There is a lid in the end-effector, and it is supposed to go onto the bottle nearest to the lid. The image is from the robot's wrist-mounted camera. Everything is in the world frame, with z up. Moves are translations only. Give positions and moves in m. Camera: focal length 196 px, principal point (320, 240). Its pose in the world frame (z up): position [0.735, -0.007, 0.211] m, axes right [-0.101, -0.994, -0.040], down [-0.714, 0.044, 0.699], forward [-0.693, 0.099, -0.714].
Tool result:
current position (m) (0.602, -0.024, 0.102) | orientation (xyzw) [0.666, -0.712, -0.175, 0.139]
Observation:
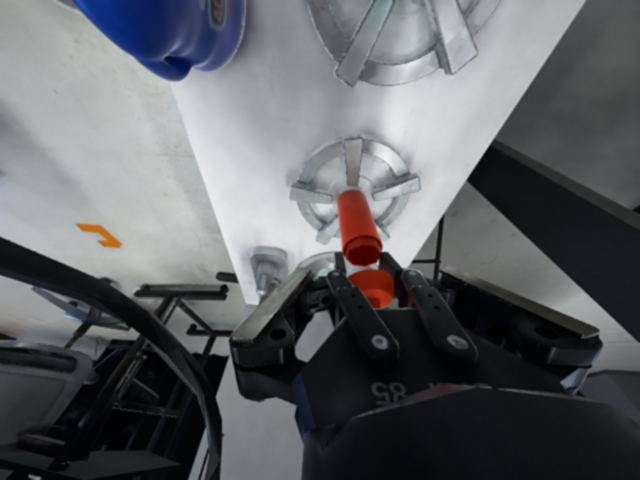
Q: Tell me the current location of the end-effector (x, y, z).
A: (0.602, -0.024, 0.102)
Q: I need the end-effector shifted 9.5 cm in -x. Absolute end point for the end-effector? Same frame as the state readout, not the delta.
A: (0.507, -0.024, 0.102)
